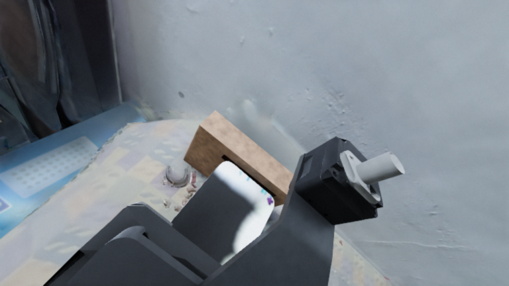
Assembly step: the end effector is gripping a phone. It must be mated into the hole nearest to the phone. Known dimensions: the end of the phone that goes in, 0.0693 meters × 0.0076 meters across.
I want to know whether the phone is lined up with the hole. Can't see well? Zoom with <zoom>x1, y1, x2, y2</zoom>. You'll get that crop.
<zoom>160, 100, 340, 280</zoom>
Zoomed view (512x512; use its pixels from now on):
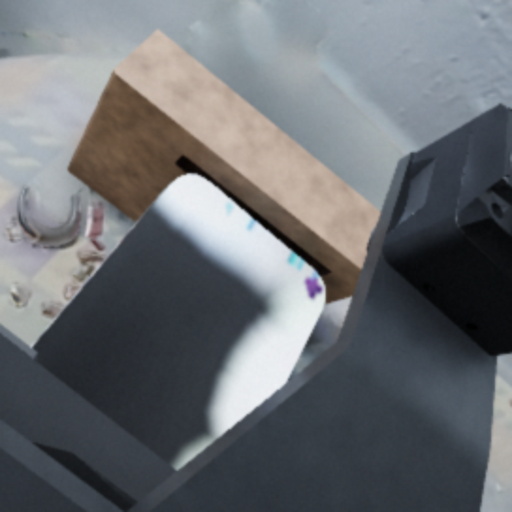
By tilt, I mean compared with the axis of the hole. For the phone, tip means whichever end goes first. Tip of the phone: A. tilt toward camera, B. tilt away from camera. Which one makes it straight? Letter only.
B
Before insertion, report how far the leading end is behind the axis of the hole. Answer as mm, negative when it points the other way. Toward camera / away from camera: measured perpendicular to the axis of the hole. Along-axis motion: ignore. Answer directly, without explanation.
-1.6
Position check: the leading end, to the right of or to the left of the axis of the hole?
Right
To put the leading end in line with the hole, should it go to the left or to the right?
Left
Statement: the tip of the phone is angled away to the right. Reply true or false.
true
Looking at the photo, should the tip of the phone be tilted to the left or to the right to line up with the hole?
To the left.
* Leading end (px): (258, 227)
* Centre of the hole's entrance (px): (253, 218)
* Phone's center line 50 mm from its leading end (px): (174, 355)
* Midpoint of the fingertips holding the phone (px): (78, 486)
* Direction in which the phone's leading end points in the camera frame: [0.50, -0.66, 0.55]
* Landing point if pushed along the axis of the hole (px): (262, 220)
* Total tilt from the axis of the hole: 7 deg
